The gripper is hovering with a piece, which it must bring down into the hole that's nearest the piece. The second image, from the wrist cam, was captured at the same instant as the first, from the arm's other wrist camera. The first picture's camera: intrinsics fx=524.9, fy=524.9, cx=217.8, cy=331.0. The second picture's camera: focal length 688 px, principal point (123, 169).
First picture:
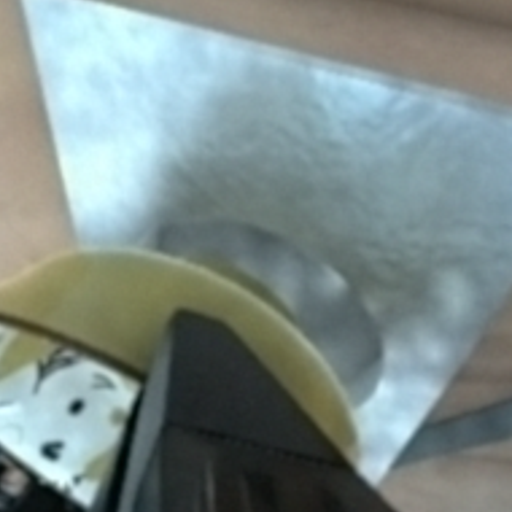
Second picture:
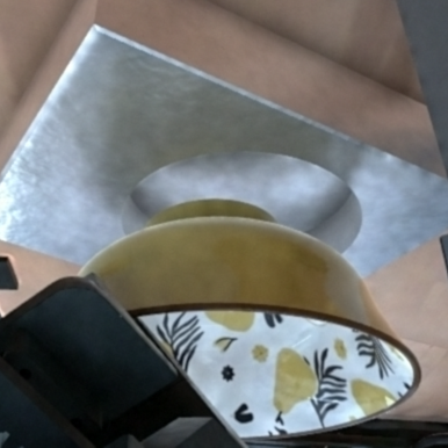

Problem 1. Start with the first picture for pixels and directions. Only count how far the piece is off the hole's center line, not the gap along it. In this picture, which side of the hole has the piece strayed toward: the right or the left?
It has strayed toward the left.
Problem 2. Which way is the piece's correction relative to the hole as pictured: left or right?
Right
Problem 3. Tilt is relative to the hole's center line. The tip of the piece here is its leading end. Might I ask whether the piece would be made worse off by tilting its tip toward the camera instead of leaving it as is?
Yes
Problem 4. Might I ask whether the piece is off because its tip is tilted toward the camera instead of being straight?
Yes
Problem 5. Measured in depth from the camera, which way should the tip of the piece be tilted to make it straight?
Away from the camera
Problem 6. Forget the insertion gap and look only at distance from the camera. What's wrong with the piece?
Too close to the camera.
